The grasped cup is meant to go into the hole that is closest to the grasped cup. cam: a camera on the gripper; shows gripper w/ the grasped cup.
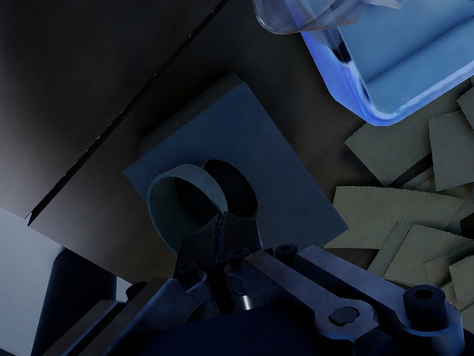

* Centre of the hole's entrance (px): (228, 195)
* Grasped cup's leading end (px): (200, 195)
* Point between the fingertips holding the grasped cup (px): (225, 215)
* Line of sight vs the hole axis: 10.9 deg
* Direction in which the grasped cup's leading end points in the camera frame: [0.02, -0.20, 0.98]
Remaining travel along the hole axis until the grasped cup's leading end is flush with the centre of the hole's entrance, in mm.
Hard to tell when looking along the axis: probably 0 to 24 mm. A side view would settle it.
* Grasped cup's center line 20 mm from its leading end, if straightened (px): (195, 202)
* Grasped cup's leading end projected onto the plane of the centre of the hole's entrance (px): (203, 191)
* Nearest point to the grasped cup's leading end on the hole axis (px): (226, 198)
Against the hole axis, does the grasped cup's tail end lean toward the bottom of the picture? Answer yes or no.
Yes
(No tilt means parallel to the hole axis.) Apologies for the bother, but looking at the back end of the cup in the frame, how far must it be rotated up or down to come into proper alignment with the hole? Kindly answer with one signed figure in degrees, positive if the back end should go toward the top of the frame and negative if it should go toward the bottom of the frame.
+3.2°
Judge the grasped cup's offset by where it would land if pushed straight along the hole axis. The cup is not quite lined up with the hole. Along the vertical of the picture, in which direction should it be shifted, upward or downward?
Downward
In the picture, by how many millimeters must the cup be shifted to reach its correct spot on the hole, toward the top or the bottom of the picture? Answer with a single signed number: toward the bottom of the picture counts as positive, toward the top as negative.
+2 mm
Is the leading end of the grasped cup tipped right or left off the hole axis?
Left
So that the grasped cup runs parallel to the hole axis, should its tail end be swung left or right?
Left
